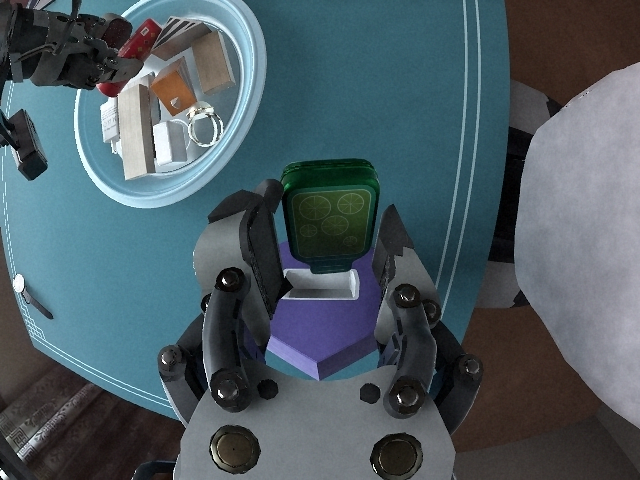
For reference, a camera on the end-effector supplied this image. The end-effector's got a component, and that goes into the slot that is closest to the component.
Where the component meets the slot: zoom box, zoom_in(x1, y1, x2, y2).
zoom_in(220, 100, 460, 340)
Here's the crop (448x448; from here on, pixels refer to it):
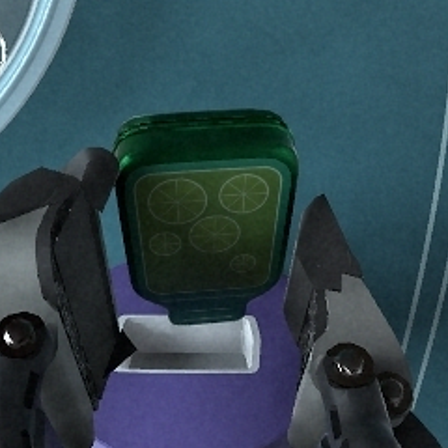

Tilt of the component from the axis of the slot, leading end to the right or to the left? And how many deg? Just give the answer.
0°

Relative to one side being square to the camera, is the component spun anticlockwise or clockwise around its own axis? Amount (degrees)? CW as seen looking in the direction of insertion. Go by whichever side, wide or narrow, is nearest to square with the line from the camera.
6° anticlockwise

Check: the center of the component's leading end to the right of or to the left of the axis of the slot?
right

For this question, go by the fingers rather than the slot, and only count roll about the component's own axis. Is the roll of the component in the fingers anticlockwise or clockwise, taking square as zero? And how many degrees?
7° anticlockwise

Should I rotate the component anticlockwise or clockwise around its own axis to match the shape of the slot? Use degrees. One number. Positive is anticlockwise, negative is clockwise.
-6

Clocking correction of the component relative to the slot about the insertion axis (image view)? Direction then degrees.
CW 6 deg

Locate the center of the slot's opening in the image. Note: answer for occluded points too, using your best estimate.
[185, 343]

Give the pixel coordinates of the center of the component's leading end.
[204, 304]

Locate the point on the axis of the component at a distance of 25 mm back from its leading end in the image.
[204, 249]

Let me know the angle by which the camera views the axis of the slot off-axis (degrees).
33

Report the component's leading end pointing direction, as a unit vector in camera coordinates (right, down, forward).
[0.03, 0.66, 0.75]

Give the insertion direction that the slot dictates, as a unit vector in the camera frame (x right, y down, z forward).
[0.03, 0.67, 0.74]

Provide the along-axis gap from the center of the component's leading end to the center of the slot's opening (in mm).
22.0

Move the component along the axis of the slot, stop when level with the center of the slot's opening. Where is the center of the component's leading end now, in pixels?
[205, 343]

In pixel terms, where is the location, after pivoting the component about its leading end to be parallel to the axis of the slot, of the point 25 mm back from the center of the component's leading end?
[204, 248]

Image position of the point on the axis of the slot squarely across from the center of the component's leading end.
[183, 304]
